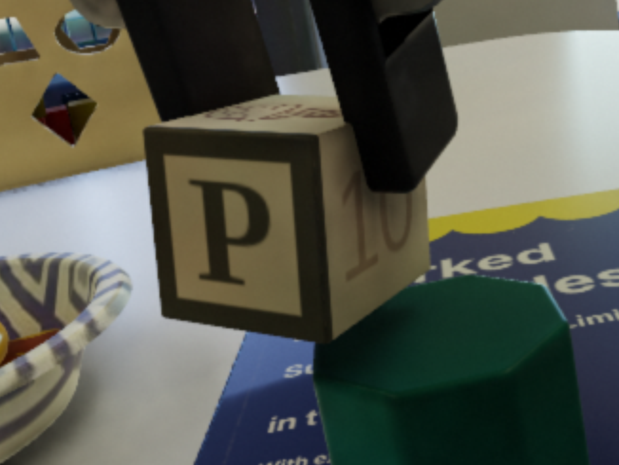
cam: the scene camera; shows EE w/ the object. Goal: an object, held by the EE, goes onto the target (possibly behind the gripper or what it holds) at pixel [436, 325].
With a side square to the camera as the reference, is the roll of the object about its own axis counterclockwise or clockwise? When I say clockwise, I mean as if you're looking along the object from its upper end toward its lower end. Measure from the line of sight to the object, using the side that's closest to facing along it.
clockwise
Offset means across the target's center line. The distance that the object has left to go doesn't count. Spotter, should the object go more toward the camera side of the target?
Yes
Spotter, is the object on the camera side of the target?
No
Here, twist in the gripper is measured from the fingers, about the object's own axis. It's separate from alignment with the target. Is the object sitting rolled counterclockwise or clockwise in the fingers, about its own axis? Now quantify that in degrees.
0.3 deg clockwise
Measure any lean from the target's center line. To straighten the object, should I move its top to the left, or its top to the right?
Top to the left
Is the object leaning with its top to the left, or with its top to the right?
Top to the right
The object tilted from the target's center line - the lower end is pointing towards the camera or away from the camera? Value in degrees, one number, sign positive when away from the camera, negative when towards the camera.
-1.5
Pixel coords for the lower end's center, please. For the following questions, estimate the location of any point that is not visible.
(303, 293)
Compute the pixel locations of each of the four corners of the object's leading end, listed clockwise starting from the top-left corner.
(159, 319), (285, 253), (432, 270), (327, 346)
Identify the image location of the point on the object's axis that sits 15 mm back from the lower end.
(296, 199)
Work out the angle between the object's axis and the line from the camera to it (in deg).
69.8
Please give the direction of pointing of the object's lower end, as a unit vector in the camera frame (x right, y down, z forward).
[0.04, 0.99, 0.16]
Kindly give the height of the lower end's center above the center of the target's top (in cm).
0.78
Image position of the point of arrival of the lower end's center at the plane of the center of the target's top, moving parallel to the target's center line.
(312, 339)
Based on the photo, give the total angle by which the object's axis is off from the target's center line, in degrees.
6.7
